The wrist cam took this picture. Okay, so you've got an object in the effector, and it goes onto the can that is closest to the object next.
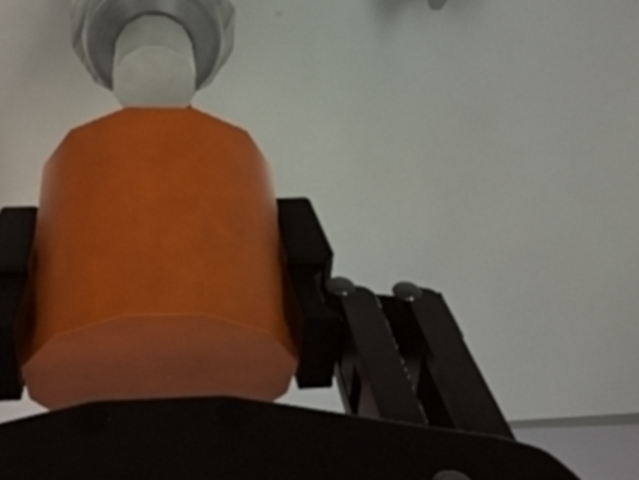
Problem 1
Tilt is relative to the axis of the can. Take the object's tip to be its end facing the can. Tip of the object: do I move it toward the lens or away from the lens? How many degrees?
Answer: Away from the lens, 19°
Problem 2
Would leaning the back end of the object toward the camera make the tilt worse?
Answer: No
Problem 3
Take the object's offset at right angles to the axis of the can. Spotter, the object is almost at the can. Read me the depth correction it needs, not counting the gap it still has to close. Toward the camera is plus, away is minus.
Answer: +6.7 mm
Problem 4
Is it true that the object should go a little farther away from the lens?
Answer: No
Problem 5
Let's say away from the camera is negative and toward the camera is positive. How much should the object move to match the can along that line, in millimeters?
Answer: +6.7 mm
